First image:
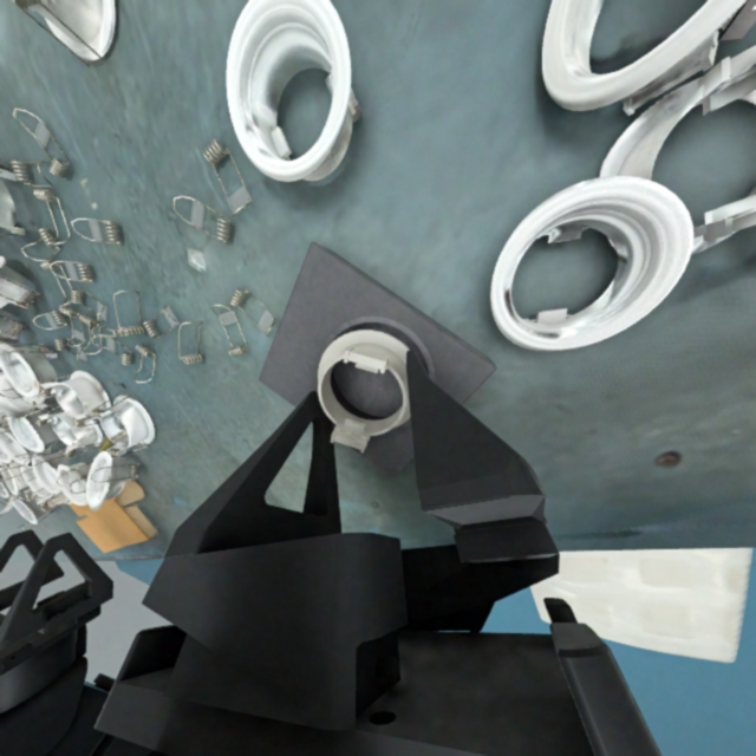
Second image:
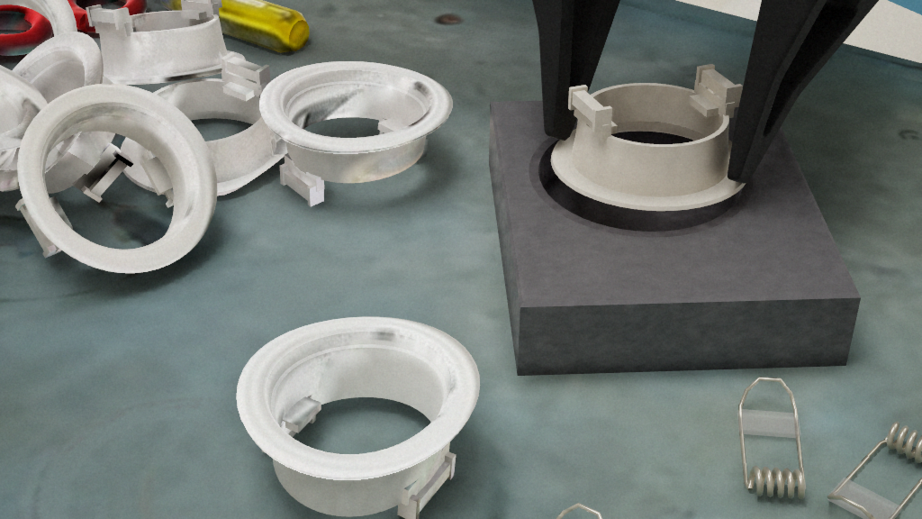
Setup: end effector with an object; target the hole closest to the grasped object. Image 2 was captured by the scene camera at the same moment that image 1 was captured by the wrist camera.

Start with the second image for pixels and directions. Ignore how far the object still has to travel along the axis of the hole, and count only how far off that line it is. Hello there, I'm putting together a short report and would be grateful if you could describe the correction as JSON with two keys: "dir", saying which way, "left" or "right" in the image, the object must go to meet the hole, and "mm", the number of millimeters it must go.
{"dir": "left", "mm": 2.6}
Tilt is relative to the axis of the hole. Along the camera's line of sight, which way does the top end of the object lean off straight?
Away from the camera
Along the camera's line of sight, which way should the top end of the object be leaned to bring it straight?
Toward the camera
